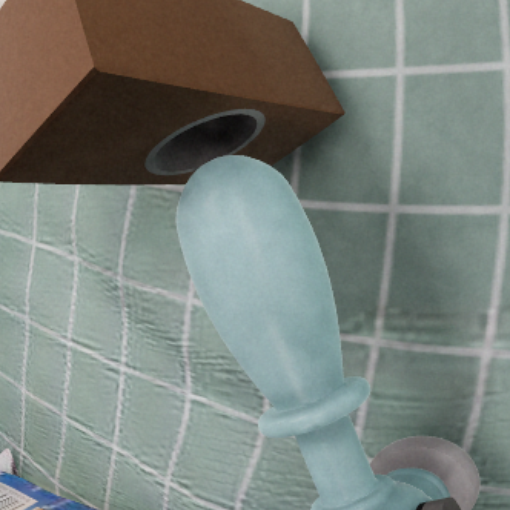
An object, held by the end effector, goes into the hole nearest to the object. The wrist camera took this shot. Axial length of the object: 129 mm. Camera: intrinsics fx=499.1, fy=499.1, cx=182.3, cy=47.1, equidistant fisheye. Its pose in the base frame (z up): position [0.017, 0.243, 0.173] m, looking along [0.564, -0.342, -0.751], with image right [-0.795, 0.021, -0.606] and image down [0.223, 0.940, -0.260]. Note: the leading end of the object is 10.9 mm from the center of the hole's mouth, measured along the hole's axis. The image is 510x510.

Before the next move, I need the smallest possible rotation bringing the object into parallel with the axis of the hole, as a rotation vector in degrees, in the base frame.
[0, 0, 1]

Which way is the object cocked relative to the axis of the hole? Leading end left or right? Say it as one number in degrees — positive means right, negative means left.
1

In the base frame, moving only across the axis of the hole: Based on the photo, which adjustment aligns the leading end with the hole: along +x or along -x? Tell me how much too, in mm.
6.9 mm +x

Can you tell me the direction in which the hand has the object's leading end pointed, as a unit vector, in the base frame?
[0.38, -0.93, 0.00]

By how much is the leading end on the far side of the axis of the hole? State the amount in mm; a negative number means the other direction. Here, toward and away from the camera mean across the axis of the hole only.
-14.7

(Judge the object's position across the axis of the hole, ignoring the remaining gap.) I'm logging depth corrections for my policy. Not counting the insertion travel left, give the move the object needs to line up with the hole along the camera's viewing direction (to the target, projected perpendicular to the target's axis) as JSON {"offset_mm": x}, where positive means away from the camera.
{"offset_mm": 14.7}

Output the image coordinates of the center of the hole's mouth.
x=206, y=145

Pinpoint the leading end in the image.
x=214, y=161

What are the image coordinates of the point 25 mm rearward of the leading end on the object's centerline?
x=250, y=251

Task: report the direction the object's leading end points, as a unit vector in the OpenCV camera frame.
[-0.32, -0.78, 0.53]

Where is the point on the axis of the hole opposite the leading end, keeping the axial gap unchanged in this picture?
x=219, y=177

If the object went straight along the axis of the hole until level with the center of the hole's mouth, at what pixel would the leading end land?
x=199, y=125
